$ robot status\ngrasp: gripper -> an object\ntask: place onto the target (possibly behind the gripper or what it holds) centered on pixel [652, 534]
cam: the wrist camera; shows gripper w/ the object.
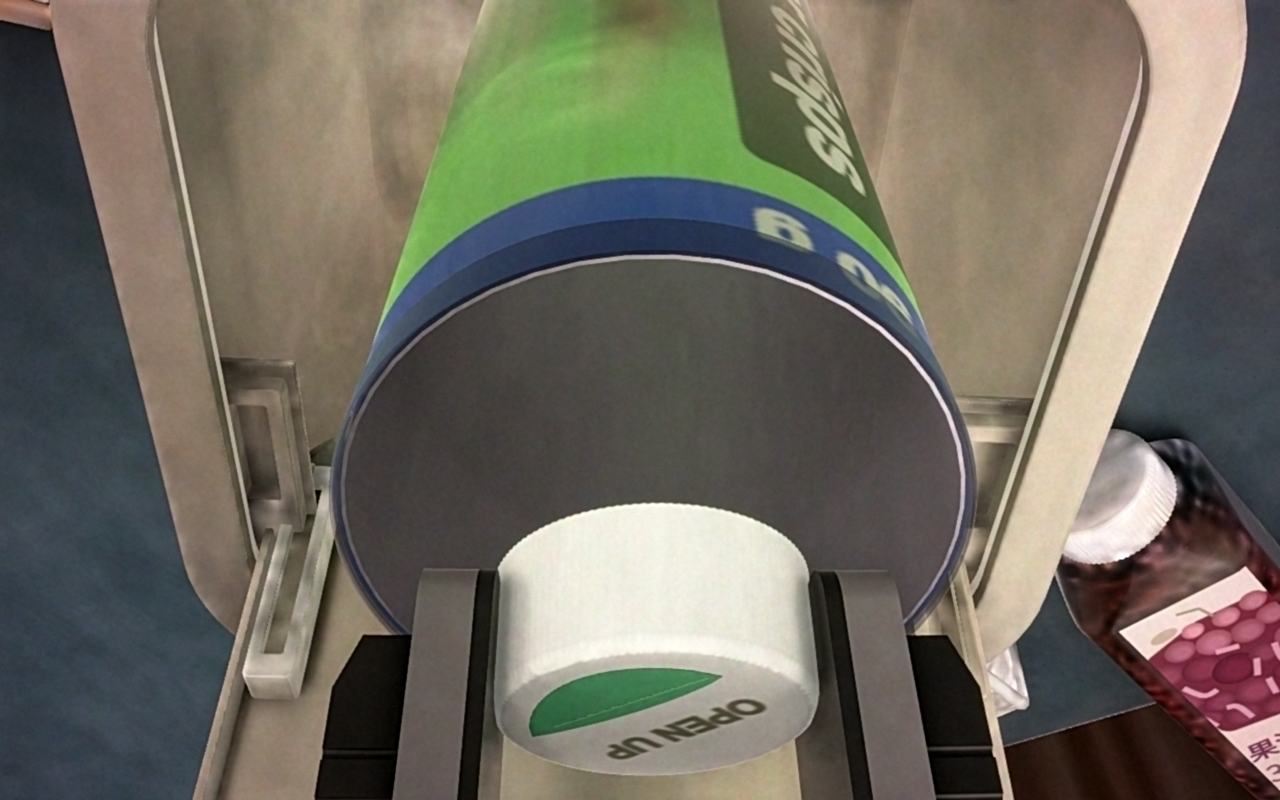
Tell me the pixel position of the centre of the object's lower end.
(651, 585)
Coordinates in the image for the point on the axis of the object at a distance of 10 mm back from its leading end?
(654, 680)
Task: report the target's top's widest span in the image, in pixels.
650
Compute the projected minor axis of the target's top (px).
481
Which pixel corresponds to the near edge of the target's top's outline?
(648, 252)
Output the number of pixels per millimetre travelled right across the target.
9.6
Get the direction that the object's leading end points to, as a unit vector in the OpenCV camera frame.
[-0.02, -0.79, 0.61]
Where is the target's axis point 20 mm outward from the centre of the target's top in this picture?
(655, 687)
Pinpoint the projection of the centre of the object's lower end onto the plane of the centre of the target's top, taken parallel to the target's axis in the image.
(651, 534)
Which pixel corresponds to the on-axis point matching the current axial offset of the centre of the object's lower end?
(653, 586)
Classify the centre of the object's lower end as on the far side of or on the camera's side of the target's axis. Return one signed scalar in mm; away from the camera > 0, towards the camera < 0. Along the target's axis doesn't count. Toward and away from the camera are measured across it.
-0.1
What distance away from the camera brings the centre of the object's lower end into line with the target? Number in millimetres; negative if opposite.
+0.1
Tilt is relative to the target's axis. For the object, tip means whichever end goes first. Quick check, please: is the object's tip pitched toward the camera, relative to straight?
Yes
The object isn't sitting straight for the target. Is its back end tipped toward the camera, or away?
Away
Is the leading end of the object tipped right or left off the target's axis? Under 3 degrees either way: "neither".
neither
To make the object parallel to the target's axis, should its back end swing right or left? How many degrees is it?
1 degree left
